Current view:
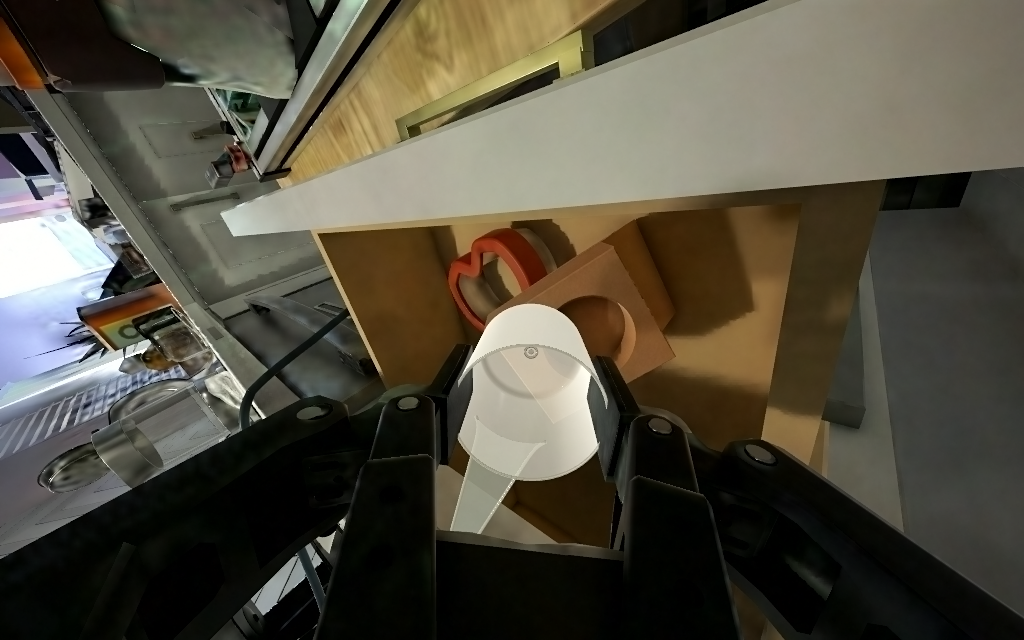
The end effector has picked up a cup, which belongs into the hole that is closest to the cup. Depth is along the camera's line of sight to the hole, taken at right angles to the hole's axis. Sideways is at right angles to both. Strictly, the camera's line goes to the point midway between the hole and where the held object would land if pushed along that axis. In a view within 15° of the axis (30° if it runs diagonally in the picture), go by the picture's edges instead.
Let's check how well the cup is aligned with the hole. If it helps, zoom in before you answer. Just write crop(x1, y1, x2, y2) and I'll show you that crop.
crop(380, 190, 720, 530)
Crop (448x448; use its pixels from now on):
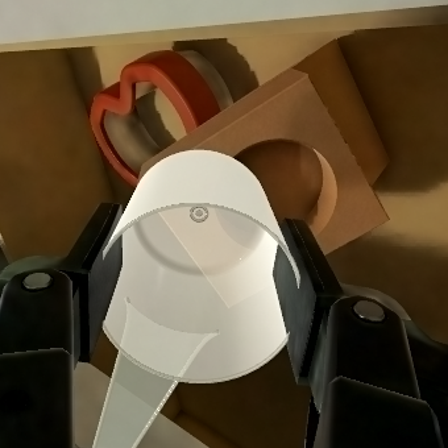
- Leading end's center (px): (199, 212)
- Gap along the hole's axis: 23.9 mm

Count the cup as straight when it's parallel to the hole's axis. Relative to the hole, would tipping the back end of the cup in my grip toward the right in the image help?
Yes
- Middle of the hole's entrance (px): (275, 198)
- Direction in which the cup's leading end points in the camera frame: [0.07, -0.31, 0.95]

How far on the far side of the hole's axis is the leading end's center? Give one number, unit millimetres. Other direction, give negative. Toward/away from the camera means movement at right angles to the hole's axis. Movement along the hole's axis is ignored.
-14.6

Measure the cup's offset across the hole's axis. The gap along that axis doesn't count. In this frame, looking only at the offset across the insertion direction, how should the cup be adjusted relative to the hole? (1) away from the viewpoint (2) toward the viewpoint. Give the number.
1
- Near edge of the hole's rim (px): (257, 142)
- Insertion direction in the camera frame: [0.01, -0.31, 0.95]
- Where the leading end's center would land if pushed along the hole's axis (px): (196, 187)
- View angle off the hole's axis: 25°
